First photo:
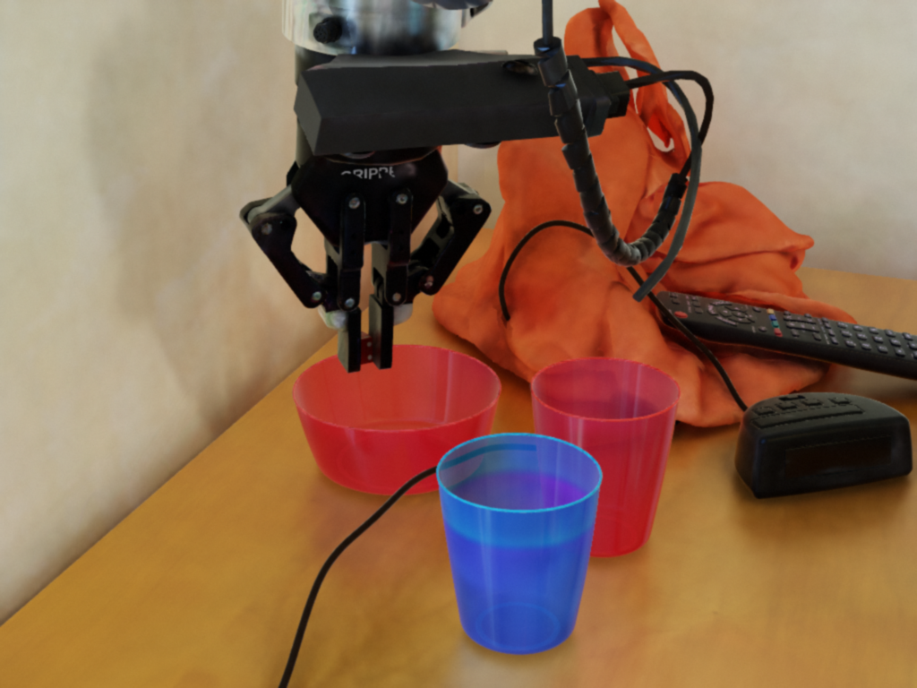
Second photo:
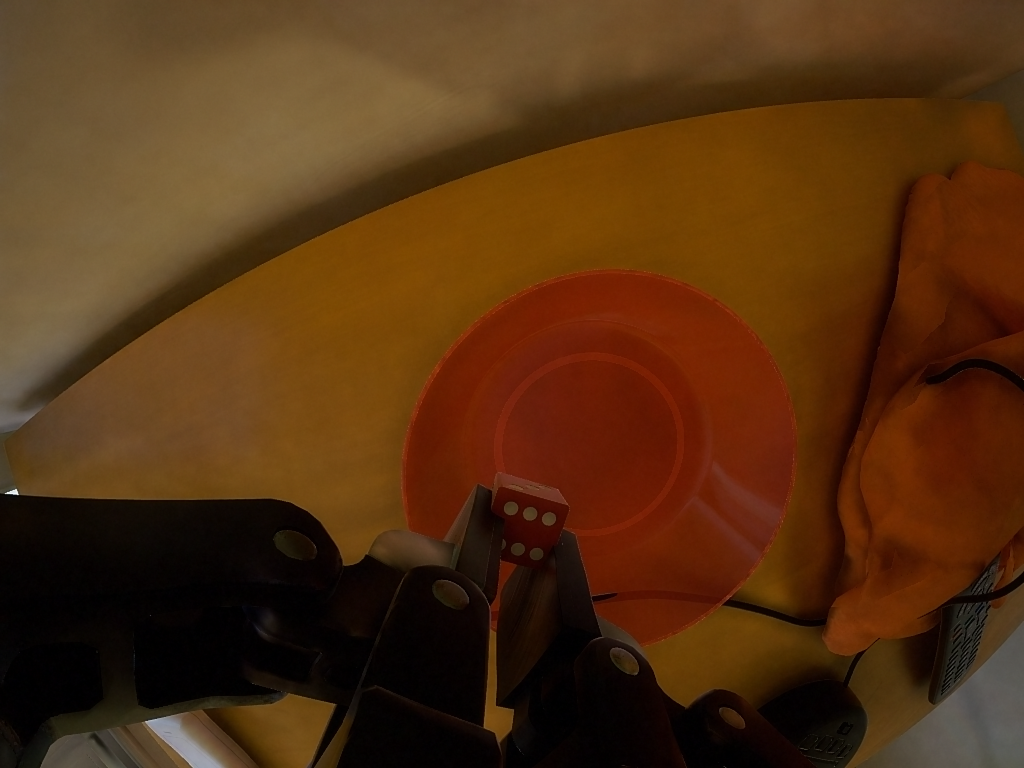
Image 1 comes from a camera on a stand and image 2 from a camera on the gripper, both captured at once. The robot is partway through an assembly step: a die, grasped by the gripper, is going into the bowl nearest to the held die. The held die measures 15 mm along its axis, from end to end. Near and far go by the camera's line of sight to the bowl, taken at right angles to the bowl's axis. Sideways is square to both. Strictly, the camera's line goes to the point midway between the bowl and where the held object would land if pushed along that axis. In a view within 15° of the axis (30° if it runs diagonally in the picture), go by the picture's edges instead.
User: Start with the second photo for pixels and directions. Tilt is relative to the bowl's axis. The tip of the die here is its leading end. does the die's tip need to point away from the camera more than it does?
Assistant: no

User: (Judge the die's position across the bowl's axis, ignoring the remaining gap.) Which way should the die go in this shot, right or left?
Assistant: It should go right.

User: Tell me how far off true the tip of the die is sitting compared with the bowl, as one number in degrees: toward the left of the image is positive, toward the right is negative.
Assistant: 5°

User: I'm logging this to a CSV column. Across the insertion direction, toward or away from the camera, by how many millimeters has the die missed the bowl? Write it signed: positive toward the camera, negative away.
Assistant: 13.2

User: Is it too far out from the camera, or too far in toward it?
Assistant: Too far in toward the camera, 13.2 mm.

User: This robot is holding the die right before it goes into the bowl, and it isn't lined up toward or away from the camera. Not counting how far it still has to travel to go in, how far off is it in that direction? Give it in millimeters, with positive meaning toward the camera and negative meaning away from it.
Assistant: +13.2 mm
